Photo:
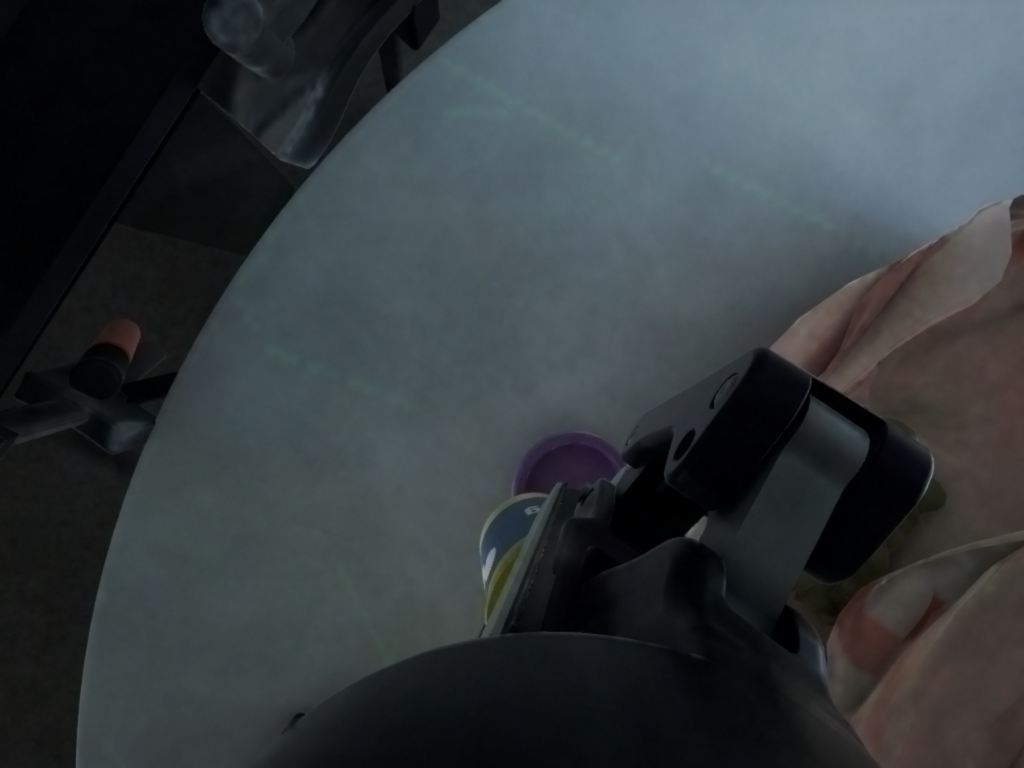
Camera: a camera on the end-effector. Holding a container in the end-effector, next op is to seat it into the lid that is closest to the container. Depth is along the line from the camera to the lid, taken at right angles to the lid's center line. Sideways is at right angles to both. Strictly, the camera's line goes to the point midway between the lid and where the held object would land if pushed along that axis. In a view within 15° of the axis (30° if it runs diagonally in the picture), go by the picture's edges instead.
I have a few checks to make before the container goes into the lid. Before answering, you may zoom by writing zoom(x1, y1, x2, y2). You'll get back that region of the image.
zoom(370, 330, 690, 650)
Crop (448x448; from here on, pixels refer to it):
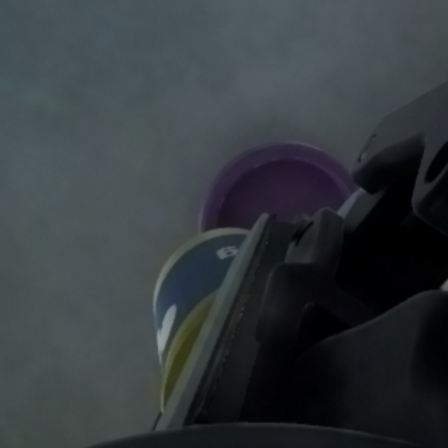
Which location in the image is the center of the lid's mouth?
(286, 230)
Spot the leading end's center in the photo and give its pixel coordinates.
(224, 296)
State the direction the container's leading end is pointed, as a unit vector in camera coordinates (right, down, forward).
[-0.17, -0.13, 0.98]
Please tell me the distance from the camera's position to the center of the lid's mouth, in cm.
22.9 cm
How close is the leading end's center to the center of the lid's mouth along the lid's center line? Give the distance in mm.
24.7 mm
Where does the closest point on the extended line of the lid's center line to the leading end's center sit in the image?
(311, 261)
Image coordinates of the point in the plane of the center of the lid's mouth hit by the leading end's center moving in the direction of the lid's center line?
(209, 261)
